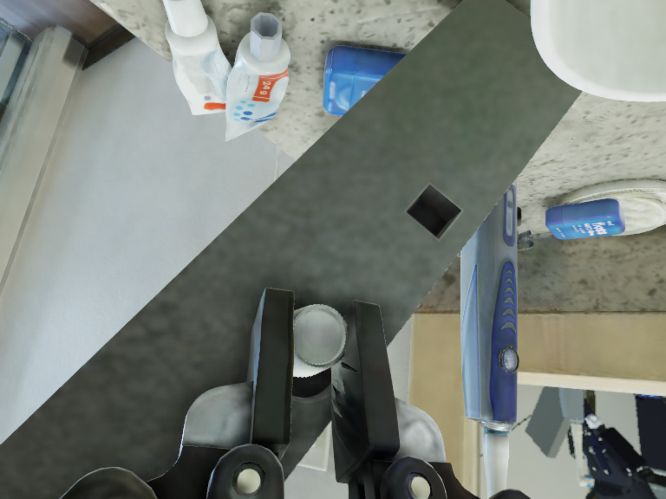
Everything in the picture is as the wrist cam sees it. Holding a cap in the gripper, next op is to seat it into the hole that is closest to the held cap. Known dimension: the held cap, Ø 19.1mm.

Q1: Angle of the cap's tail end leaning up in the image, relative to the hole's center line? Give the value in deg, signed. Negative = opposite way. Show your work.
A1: Leading end at (302, 342)
10 mm back along its center line: (310, 340)
If it were straight, that would be at (305, 339)
The difference has a component of 0.2 px down in the image
At about 3.88 px/mm, that's 0.2 / 3.88 = 0.1 mm
Its tail end leans asin(0.1 / 10) = 1° that way, so its leading end points up in the image
Answer: -1
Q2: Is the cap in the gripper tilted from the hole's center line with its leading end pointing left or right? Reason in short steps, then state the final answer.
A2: Leading end at (302, 342)
10 mm back along its center line: (310, 340)
If it were straight, that would be at (305, 339)
The difference has a component of 4.7 px right
At about 3.8 px/mm, that's 4.7 / 3.8 = 1.2 mm
Its tail end leans asin(1.2 / 10) = 7° that way, so its leading end points left
Answer: left
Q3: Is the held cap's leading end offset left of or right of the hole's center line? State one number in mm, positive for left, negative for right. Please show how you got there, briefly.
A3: Leading end at (302, 342), hole at (308, 362)
Gap along the axis ≈ 1.2 mm
Pushed straight in, it lands at (302, 343)
Its miss has a component of 6.9 px left
Scale that way ≈ 3.49 px/mm
Offset = 6.9 / 3.49 = 2.0 mm
Answer: 2.0
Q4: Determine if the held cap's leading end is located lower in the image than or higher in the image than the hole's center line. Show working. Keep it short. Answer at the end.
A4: Leading end at (302, 342), hole at (308, 362)
Gap along the axis ≈ 1.2 mm
Pushed straight in, it lands at (302, 343)
Its miss has a component of 19.8 px up in the image
Scale that way ≈ 3.6 px/mm
Offset = 19.8 / 3.6 = 5.5 mm
Answer: higher
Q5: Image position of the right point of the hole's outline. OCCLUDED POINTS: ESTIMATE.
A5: (343, 363)
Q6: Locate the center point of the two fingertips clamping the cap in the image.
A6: (314, 318)
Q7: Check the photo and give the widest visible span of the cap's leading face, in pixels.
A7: 68
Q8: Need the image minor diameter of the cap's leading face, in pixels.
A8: 65
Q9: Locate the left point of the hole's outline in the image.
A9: (273, 362)
